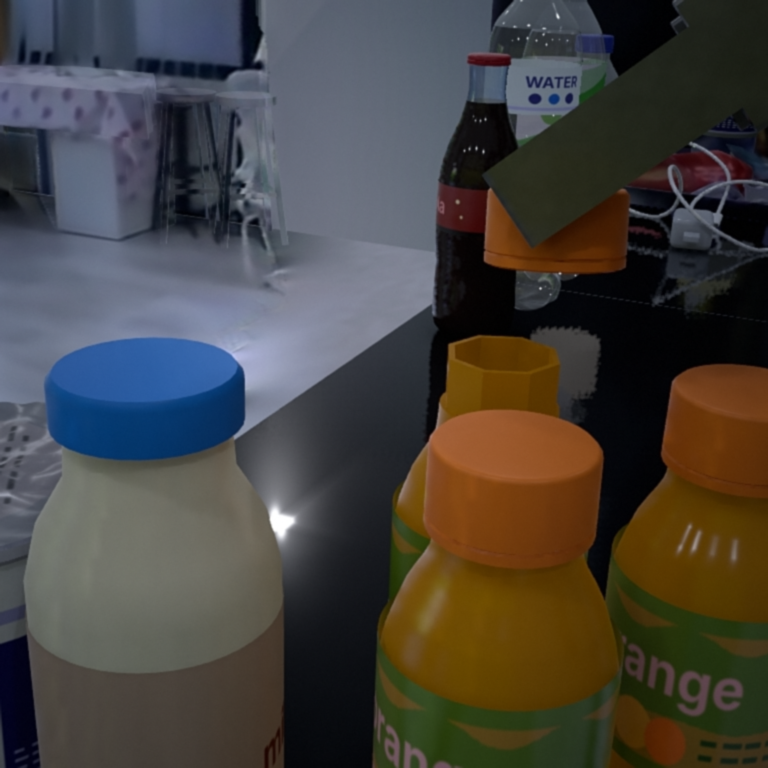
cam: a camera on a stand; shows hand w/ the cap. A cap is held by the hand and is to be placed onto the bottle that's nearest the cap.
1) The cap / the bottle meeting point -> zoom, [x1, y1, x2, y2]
[360, 130, 690, 460]
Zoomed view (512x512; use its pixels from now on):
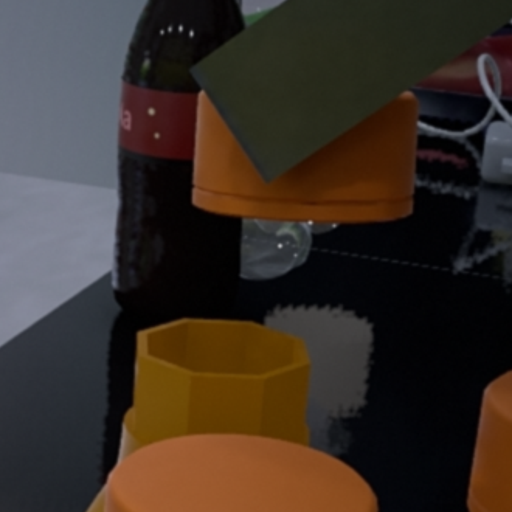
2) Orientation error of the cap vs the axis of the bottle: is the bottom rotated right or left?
right
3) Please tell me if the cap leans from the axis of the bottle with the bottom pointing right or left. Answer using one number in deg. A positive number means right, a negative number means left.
1.6
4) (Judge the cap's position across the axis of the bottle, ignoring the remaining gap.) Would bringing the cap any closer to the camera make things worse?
No
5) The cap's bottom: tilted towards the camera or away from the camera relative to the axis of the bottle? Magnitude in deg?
towards, 8.3°
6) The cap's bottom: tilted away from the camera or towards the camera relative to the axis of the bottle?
towards
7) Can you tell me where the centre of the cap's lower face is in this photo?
(301, 209)
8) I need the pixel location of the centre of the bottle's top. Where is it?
(222, 347)
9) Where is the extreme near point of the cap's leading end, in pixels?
(301, 223)
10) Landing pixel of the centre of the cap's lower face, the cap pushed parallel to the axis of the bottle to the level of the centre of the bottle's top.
(289, 332)
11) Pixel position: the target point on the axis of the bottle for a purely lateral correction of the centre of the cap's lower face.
(231, 221)
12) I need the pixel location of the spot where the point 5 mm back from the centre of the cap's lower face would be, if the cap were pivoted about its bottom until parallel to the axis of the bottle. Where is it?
(304, 177)
